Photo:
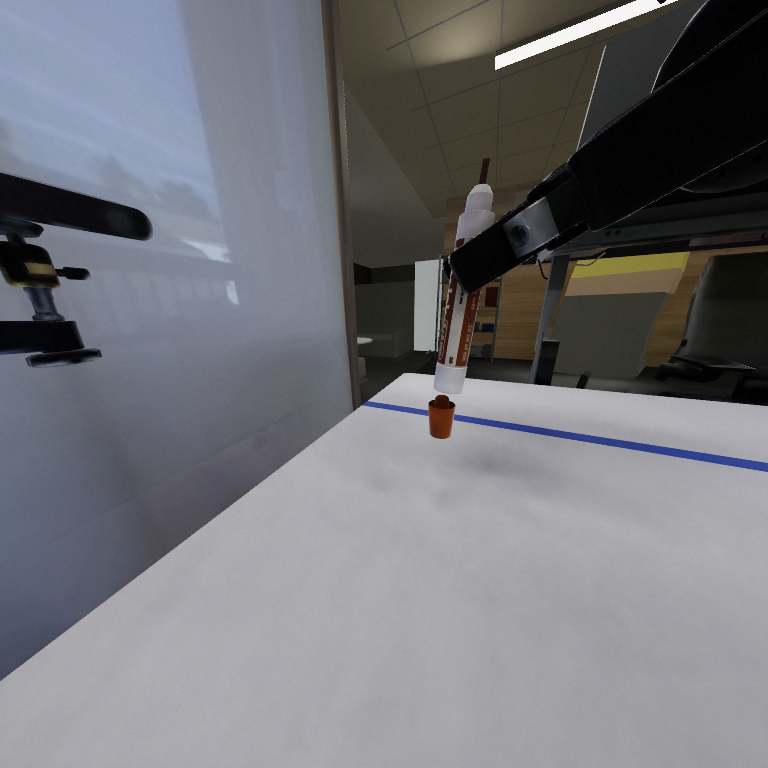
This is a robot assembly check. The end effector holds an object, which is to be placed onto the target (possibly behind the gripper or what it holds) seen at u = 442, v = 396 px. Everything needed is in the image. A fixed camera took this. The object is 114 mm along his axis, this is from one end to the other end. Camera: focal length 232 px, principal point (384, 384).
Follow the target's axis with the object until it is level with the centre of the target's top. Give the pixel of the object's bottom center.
(446, 400)

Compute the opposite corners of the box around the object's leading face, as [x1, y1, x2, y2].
[433, 384, 462, 394]

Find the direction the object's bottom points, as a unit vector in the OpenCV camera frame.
[-0.07, 0.94, 0.32]

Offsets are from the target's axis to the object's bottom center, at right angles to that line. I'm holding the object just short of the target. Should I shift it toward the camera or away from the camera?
I should shift it away from the camera.

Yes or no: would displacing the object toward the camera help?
No

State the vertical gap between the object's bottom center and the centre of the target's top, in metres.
0.0078 m

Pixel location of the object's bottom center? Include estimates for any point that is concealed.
(447, 389)

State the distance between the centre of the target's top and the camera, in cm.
16.1 cm

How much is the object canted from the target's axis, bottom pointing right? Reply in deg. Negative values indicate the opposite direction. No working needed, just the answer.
-5

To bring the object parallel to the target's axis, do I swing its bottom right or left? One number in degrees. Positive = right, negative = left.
5
